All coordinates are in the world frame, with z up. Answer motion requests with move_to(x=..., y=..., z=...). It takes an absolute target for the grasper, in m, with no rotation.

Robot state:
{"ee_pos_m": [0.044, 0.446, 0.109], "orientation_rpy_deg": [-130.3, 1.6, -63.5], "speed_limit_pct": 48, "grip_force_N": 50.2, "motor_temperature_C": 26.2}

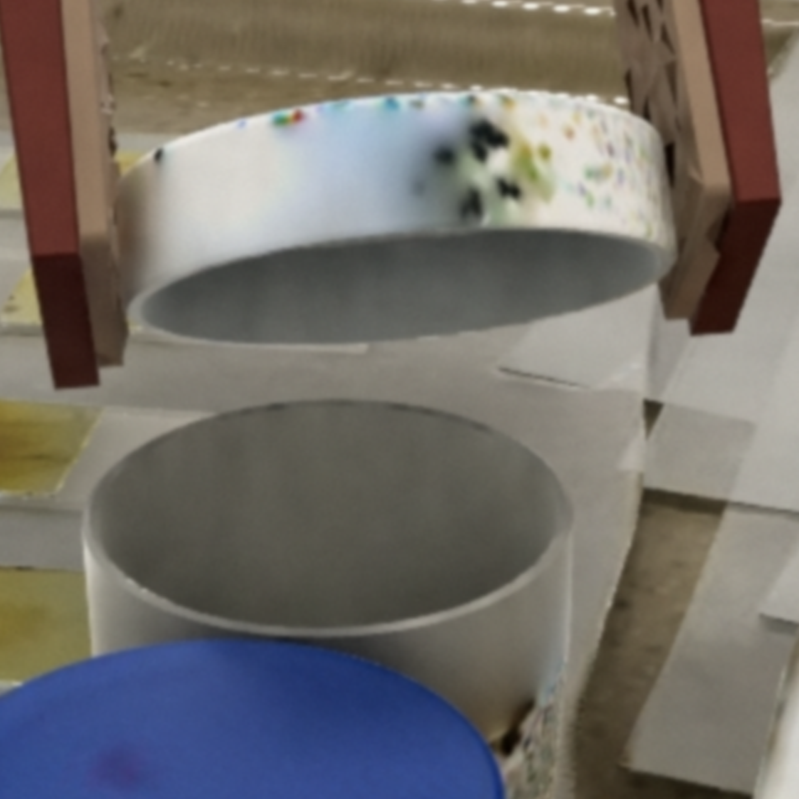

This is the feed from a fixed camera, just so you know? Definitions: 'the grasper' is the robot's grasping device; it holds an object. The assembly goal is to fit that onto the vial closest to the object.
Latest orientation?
[-130.3, 1.6, -63.5]
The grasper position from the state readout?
[0.044, 0.446, 0.109]
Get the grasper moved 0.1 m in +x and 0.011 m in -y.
move_to(x=0.144, y=0.435, z=0.109)
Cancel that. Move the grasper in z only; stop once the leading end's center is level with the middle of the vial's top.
move_to(x=0.044, y=0.446, z=0.091)
